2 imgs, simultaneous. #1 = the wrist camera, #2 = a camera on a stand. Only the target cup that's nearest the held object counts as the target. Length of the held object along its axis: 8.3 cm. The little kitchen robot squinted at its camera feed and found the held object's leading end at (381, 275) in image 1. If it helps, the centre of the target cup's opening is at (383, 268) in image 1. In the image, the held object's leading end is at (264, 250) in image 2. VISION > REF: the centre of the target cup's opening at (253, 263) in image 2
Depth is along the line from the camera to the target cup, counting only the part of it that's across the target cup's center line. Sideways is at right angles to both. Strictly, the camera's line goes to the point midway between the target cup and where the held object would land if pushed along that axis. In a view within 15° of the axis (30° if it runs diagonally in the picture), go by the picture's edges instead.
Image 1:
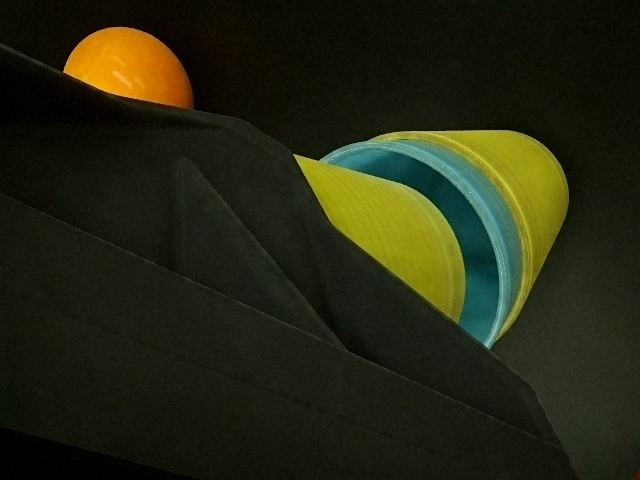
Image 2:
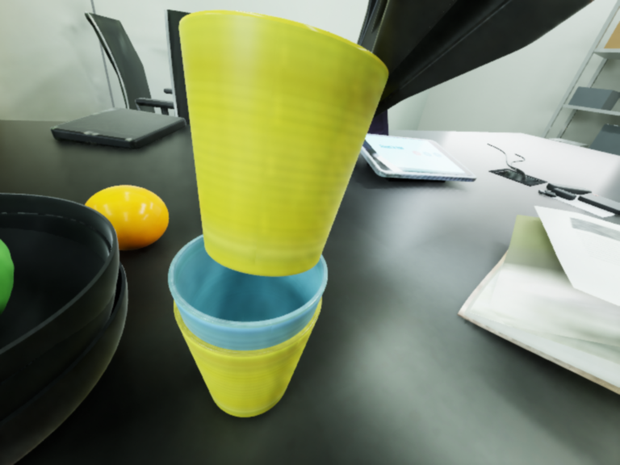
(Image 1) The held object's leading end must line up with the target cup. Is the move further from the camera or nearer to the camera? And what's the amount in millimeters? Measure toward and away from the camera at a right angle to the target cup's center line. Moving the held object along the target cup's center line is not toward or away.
further, 5.3 mm

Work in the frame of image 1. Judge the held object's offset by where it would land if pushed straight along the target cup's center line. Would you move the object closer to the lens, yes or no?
No

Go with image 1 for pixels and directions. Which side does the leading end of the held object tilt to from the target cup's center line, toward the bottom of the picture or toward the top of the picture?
down

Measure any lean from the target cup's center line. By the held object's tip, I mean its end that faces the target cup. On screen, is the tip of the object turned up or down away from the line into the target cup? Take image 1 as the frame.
down

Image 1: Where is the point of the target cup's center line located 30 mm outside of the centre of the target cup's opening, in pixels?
(326, 304)

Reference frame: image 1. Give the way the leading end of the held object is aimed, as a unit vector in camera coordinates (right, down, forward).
[0.64, -0.07, 0.76]

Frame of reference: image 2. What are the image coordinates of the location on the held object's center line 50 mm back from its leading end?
(278, 145)

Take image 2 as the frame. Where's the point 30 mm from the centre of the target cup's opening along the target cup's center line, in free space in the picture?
(254, 211)

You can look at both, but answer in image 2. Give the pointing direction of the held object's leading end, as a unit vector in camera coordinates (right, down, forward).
[-0.18, 0.93, 0.32]

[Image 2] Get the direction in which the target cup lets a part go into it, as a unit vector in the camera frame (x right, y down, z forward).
[-0.13, 0.84, 0.52]

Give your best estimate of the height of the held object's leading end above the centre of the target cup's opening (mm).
9.6 mm

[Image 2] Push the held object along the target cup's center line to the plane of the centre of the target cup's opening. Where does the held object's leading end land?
(263, 265)

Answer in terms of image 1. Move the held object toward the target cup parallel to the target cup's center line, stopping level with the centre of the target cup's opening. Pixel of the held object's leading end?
(397, 264)
